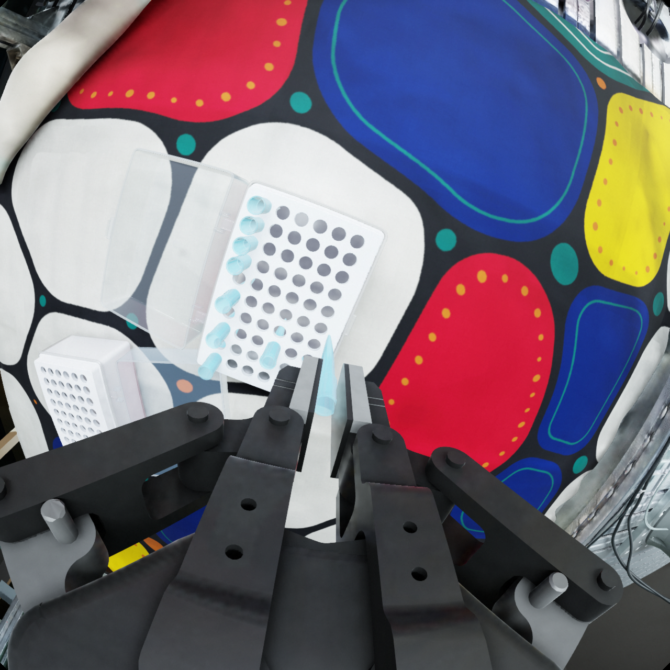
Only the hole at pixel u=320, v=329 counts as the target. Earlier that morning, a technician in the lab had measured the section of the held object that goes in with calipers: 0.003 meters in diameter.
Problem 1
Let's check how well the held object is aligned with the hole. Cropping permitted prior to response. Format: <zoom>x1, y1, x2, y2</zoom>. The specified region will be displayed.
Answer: <zoom>280, 280, 380, 380</zoom>
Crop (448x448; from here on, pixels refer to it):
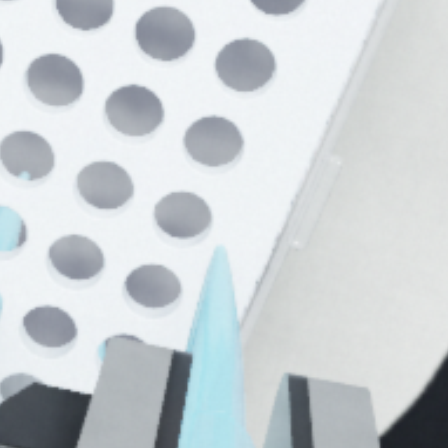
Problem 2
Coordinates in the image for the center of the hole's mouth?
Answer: (181, 220)
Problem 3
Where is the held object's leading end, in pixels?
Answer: (220, 250)
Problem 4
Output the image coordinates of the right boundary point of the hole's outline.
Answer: (212, 223)
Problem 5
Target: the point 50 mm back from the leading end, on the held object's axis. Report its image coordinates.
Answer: (207, 441)
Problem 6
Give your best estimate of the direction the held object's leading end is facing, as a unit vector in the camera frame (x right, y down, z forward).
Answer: [0.01, -0.35, 0.94]
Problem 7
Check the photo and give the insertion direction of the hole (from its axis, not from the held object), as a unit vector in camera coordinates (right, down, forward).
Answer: [0.00, -0.35, 0.94]
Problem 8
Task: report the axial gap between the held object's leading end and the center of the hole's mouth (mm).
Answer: 4.1 mm
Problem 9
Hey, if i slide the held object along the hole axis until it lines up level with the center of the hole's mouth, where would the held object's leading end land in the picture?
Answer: (220, 238)
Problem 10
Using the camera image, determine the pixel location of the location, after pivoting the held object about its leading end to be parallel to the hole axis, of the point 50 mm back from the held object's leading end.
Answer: (212, 441)
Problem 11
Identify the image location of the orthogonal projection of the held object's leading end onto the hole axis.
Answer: (180, 231)
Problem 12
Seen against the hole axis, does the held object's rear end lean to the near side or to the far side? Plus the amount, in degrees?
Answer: near side, 0.1°
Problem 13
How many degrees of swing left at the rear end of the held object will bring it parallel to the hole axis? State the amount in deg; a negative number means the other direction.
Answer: -0.5
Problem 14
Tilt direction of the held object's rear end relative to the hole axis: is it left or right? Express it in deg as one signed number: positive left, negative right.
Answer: 0.5
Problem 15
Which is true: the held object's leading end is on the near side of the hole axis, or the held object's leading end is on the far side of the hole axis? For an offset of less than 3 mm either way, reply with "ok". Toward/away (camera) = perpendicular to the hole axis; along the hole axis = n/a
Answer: ok
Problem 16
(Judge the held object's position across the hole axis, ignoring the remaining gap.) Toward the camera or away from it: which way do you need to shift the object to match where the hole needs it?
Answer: Toward
